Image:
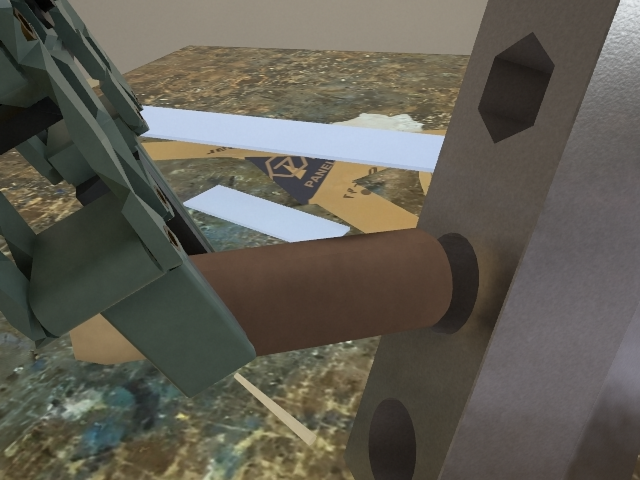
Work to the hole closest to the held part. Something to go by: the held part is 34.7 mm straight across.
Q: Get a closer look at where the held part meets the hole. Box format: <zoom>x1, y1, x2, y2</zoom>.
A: <zoom>200, 80, 570, 450</zoom>
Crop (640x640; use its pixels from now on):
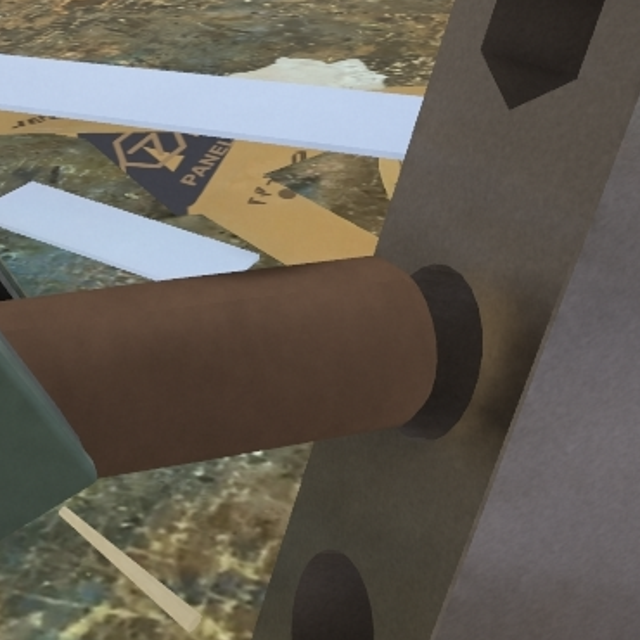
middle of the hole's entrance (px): [426, 352]
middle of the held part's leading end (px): [397, 338]
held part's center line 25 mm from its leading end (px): [285, 355]
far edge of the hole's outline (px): [378, 345]
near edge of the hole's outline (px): [481, 360]
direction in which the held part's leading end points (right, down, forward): [0.94, -0.11, 0.33]
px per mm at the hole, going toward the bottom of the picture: 4.8
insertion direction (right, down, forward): [0.92, 0.14, 0.38]
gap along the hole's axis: 7 mm
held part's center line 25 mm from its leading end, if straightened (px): [289, 324]
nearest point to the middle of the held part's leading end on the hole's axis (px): [397, 348]
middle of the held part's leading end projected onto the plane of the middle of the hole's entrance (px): [426, 342]
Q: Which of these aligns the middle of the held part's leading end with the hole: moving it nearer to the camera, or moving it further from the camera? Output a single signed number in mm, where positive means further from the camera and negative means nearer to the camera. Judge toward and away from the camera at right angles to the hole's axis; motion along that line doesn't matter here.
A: 0
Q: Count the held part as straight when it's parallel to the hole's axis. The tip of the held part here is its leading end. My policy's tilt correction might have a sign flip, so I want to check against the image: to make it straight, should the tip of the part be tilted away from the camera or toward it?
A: The tip should be tilted away from the camera.
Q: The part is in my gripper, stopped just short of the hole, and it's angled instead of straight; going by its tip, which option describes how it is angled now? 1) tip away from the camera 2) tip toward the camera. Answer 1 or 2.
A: 2
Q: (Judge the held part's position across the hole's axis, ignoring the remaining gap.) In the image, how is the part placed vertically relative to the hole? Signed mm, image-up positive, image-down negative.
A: +2 mm
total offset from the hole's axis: 2 mm
